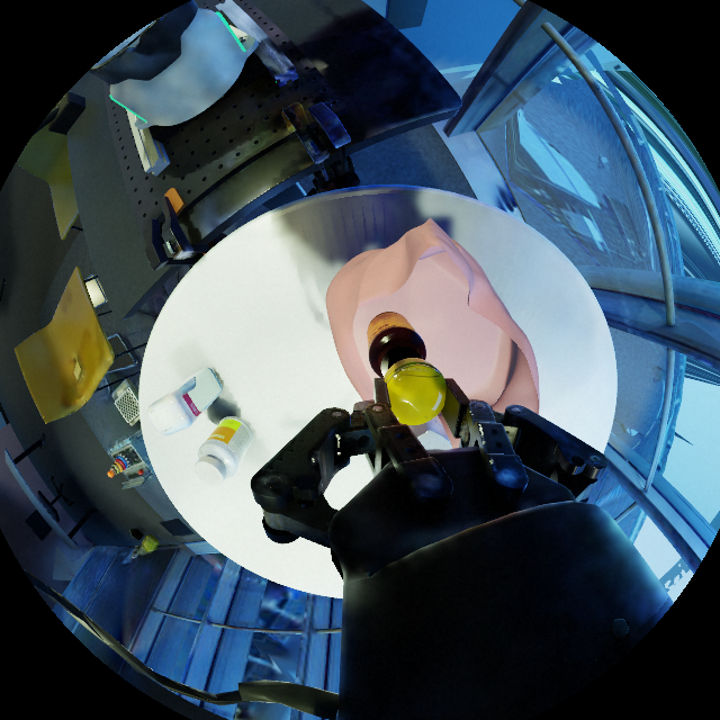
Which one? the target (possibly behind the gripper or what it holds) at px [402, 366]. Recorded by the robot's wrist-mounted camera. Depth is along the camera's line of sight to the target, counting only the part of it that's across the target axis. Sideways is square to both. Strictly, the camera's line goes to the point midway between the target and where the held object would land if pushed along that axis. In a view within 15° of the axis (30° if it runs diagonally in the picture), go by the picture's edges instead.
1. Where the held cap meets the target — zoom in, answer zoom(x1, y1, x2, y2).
zoom(340, 310, 460, 430)
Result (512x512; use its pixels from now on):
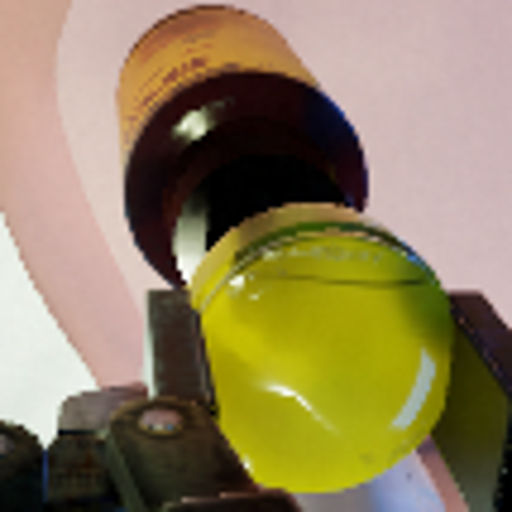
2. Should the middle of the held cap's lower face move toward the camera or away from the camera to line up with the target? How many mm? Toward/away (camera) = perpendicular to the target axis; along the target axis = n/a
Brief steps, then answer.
Leading end at (306, 333), target at (265, 240)
Gap along the axis ≈ 32.5 mm
Pushed straight on, it lands at (275, 253)
Its miss has a component of 15.9 px away from the camera
Scale that way ≈ 5.29 px/mm
Offset = 15.9 / 5.29 = 3.0 mm
=> 3.0 mm toward
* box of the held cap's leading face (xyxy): [173, 204, 433, 452]
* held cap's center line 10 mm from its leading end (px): (319, 359)
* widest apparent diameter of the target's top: 182 px
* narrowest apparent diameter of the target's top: 168 px
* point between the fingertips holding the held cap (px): (308, 349)
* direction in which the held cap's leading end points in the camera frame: [-0.01, -0.27, 0.96]
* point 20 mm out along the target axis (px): (281, 285)
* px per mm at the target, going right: 5.7
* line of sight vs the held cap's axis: 24°
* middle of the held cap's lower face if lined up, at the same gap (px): (294, 319)
